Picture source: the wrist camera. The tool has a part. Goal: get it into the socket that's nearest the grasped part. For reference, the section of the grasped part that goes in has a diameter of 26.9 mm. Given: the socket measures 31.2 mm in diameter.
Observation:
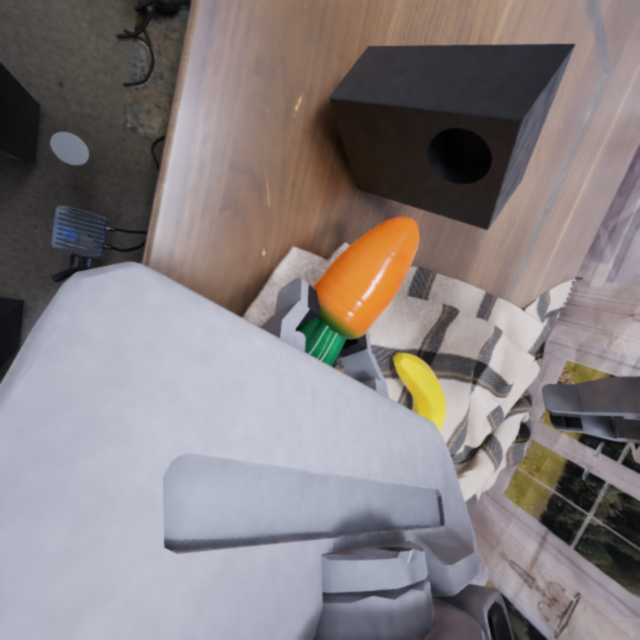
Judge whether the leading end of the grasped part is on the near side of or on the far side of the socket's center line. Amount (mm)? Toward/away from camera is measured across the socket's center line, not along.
Far side, 15 mm

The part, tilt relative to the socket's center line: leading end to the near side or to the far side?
Near side

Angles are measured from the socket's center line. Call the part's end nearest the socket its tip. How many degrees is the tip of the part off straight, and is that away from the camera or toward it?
11°, toward the camera

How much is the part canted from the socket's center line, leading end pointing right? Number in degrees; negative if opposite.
4

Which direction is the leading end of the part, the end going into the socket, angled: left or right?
right
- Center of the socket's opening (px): [457, 158]
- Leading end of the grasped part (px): [412, 220]
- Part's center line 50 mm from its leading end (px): [352, 293]
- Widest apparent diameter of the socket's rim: 65 px
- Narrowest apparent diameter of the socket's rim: 54 px
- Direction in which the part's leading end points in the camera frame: [0.63, -0.77, -0.12]
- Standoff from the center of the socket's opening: 30 mm
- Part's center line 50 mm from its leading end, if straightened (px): [359, 295]
